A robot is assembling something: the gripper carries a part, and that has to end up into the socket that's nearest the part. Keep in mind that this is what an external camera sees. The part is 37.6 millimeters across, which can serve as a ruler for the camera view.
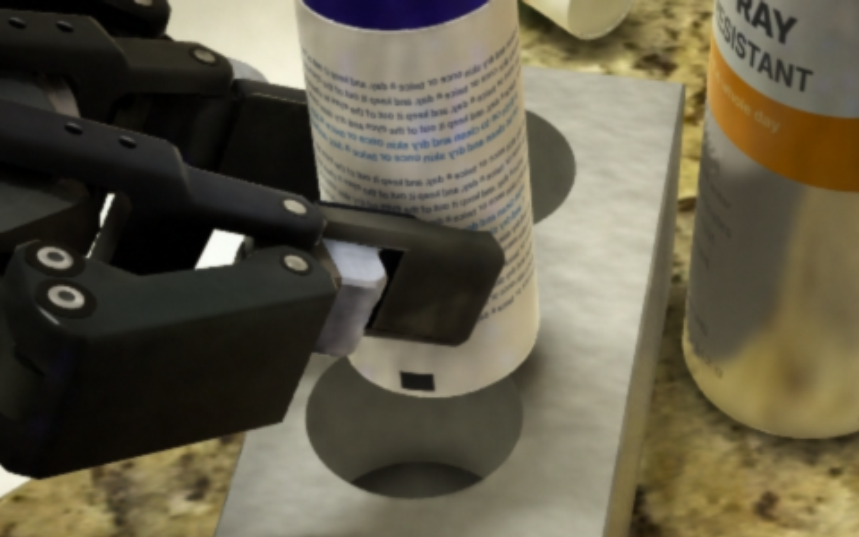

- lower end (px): (441, 339)
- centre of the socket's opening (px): (414, 414)
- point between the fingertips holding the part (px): (443, 228)
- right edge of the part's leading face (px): (534, 332)
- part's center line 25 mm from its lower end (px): (430, 236)
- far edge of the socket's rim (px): (413, 335)
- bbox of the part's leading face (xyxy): [347, 278, 534, 402]
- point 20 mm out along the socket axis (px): (412, 341)
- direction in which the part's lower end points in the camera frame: [0.04, 0.74, 0.67]
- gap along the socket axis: 4.2 mm
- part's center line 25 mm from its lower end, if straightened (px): (439, 245)
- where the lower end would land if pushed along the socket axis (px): (441, 353)
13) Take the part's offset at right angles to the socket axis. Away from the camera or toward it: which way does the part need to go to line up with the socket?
toward
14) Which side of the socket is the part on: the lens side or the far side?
the far side
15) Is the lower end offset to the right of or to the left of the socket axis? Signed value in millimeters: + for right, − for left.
5.3
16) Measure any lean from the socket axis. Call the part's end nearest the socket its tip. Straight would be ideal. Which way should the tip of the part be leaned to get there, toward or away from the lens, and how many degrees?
Away from the lens, 6°
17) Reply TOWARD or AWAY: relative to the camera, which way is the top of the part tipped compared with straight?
AWAY
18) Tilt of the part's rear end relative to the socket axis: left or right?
left
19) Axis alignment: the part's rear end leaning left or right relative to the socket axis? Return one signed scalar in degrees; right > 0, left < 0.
-4
